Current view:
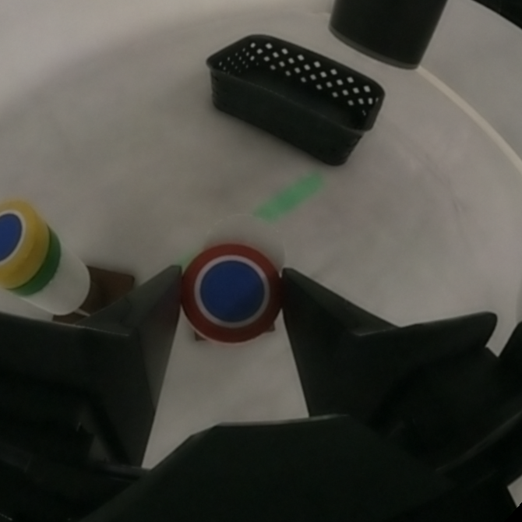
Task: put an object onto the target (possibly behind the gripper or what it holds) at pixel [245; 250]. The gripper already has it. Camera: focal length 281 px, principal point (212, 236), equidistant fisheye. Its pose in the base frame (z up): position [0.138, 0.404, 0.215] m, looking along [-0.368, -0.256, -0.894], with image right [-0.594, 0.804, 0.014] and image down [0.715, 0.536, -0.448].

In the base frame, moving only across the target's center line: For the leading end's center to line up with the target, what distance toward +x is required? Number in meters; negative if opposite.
-0.0233

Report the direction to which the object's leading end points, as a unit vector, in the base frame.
[0.00, -0.01, -1.00]

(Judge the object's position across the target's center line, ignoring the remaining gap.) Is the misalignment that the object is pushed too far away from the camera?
No

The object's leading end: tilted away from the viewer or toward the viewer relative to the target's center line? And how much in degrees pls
away, 0.1°

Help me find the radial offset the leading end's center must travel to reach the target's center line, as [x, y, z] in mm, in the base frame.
[-23.3, -7.6, 0.0]

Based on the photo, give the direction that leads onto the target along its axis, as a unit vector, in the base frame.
[0.00, 0.00, -1.00]

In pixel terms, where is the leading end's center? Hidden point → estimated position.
(229, 298)

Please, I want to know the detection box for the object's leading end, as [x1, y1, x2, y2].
[182, 254, 276, 345]

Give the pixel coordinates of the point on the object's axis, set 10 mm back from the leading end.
(231, 292)

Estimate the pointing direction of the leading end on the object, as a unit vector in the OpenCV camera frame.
[-0.02, 0.44, 0.90]

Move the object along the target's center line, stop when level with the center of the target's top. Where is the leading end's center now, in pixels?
(229, 299)
